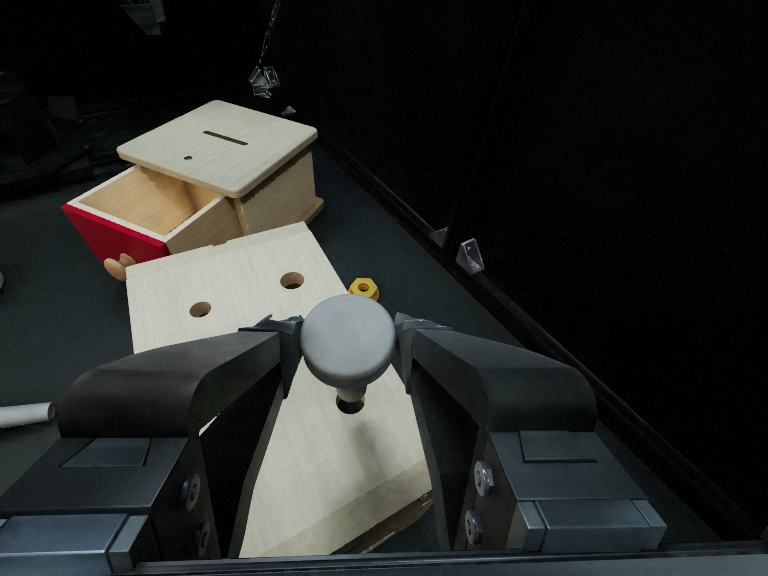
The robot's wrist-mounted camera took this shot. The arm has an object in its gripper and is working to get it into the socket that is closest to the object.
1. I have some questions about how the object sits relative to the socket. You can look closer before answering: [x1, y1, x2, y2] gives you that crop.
[260, 290, 430, 460]
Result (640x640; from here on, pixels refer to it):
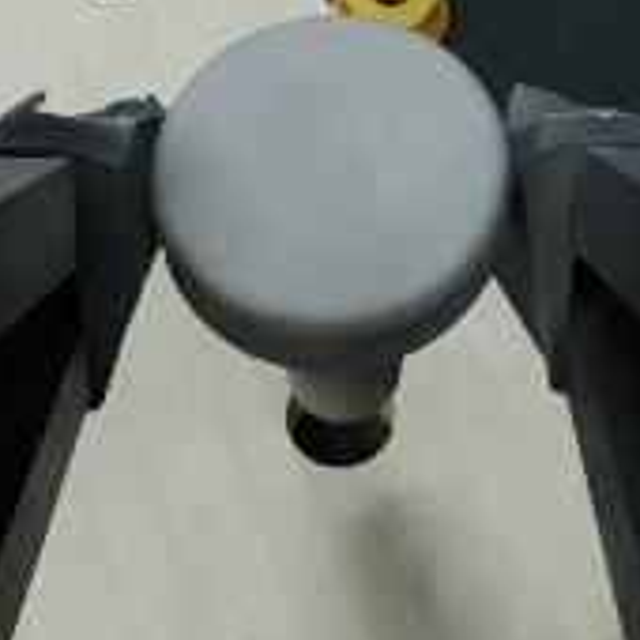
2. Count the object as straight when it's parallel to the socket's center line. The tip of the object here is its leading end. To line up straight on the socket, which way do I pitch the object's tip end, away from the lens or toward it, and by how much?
Toward the lens, 5.4°
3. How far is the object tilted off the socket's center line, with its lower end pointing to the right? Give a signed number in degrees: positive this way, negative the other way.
1.5
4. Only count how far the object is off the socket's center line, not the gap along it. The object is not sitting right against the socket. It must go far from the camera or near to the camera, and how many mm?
Far from the camera, by 4.2 mm.
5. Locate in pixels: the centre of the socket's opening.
(341, 413)
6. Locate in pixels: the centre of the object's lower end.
(344, 366)
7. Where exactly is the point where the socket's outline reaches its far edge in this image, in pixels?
(342, 361)
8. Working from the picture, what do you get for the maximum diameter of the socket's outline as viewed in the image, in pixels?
111
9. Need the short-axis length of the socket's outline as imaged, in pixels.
105
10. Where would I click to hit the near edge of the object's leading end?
(343, 424)
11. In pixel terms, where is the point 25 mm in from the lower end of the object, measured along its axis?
(340, 287)
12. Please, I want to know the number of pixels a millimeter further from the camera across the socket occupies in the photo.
6.8
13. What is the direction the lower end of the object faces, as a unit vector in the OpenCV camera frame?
[-0.05, 0.58, 0.81]
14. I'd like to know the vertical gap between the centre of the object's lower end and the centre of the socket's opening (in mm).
23.7
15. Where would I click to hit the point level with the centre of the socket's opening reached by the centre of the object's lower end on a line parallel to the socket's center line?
(343, 442)
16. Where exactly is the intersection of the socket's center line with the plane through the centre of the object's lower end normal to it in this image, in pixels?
(342, 336)
